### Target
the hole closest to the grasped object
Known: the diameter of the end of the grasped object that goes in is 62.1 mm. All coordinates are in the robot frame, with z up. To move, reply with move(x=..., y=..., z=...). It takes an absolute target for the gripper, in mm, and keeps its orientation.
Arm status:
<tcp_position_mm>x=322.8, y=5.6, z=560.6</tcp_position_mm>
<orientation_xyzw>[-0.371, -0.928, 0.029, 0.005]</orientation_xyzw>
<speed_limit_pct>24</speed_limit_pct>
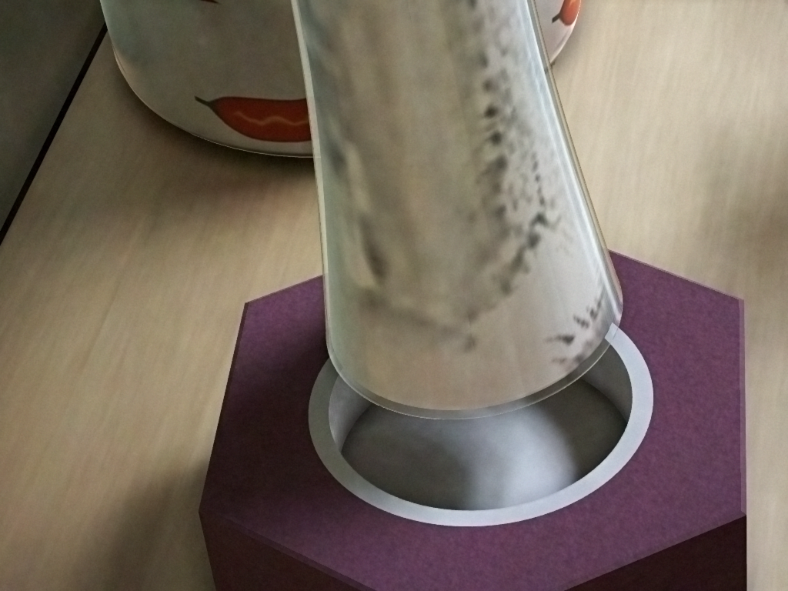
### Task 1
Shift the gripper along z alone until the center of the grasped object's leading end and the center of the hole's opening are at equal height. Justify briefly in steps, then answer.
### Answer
Now at x=322.8, y=5.6, z=560.6
Move by x=0.0, y=0.0, z=-11.0
x: 322.8 + 0.0 = 322.8
y: 5.6 + 0.0 = 5.6
z: 560.6 - 11.0 = 549.6
Answer: move(x=322.8, y=5.6, z=549.6)
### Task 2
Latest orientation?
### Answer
[-0.371, -0.928, 0.029, 0.005]
